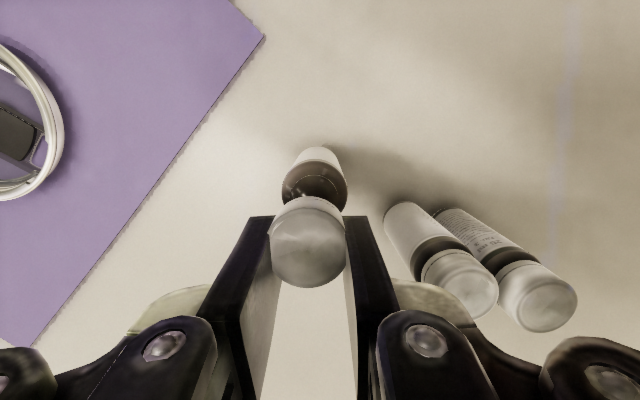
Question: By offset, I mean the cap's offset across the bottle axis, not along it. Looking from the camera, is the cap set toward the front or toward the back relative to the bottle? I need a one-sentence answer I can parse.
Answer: It is set toward the back.

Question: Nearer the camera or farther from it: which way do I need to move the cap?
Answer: Nearer the camera.

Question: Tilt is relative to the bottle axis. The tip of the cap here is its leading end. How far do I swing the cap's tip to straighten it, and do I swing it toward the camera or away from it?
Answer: 3°, toward the camera
